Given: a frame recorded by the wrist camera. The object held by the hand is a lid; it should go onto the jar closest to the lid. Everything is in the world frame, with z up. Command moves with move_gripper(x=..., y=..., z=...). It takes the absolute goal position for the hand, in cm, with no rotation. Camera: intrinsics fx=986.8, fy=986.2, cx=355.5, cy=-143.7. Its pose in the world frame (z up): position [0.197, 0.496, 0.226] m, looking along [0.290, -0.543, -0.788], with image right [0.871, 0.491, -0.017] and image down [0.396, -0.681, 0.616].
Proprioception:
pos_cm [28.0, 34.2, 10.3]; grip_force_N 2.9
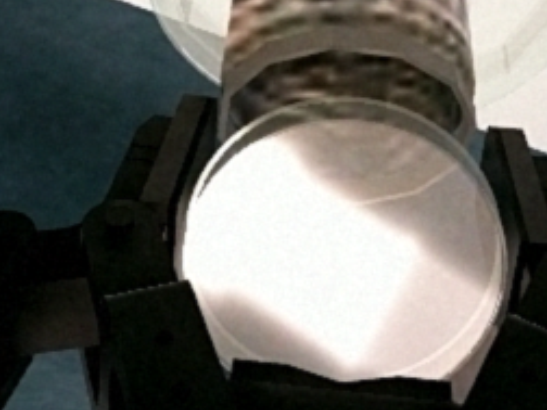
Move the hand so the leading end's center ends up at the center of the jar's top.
move_gripper(x=27.9, y=34.4, z=8.0)
